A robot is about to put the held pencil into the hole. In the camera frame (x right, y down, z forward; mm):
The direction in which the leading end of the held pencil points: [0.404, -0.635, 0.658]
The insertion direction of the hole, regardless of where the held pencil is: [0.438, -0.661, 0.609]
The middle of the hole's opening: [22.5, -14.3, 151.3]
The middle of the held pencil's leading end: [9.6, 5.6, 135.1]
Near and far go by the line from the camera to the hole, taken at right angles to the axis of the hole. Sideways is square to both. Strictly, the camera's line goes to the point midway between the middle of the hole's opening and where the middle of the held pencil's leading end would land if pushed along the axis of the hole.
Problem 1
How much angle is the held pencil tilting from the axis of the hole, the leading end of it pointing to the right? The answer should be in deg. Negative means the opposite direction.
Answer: -1

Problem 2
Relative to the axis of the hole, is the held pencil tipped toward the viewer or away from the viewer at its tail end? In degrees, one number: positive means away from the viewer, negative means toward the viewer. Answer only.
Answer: -4

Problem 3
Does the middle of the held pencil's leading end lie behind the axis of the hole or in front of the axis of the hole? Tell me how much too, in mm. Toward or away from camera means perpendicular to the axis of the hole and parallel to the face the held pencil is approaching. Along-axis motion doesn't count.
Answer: Behind, 1.6 mm
